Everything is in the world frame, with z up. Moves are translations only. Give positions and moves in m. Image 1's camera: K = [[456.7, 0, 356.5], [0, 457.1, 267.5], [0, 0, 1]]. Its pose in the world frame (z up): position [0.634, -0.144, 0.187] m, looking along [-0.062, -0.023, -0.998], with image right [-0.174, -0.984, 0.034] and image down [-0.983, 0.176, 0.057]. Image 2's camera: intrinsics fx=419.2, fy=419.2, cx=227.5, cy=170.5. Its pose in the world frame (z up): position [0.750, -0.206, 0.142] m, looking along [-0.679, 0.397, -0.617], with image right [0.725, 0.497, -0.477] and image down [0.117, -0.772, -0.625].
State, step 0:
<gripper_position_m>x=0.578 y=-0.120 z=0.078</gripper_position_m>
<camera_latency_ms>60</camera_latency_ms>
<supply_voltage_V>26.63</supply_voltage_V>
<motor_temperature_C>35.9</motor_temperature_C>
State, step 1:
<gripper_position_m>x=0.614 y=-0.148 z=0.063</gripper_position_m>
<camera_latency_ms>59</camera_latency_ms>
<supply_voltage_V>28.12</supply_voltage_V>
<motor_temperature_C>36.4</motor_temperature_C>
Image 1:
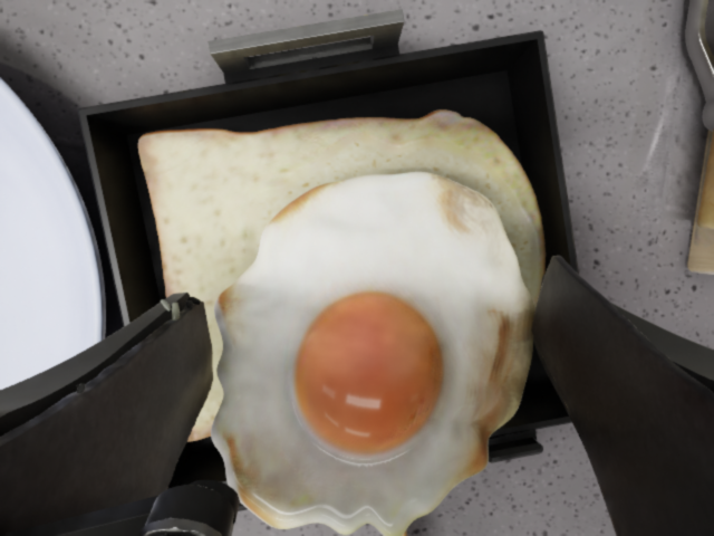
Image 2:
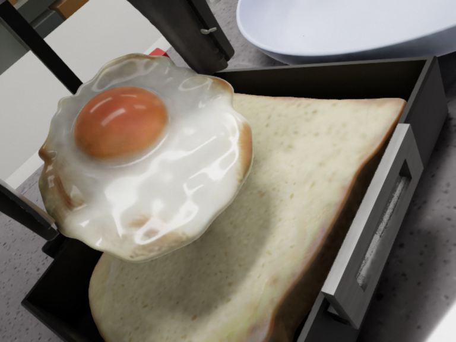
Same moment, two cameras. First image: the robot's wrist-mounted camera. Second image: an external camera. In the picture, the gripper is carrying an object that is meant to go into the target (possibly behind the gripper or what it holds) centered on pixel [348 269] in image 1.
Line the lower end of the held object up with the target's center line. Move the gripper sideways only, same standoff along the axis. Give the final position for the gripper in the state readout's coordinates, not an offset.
x=0.633 y=-0.145 z=0.063
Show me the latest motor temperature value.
36.4 C
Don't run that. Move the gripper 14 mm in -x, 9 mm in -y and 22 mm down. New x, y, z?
x=0.600 y=-0.157 z=0.041
